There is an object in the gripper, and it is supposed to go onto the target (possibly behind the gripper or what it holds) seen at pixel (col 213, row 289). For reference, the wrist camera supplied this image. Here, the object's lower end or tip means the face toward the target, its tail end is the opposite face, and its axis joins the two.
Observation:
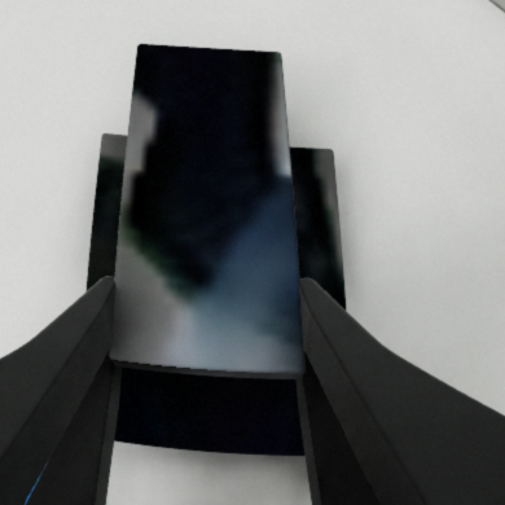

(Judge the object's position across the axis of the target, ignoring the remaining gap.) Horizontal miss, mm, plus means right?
-1.1 mm
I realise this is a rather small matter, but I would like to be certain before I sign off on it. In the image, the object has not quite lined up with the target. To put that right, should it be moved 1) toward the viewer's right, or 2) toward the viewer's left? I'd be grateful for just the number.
1
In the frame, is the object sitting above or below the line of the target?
Above
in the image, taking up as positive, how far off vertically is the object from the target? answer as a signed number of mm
+15.0 mm
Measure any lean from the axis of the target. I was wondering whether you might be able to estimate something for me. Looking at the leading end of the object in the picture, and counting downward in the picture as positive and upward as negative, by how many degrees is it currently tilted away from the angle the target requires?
+6°
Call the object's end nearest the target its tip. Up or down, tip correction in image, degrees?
Up 6°
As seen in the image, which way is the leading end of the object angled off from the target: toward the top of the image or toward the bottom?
bottom
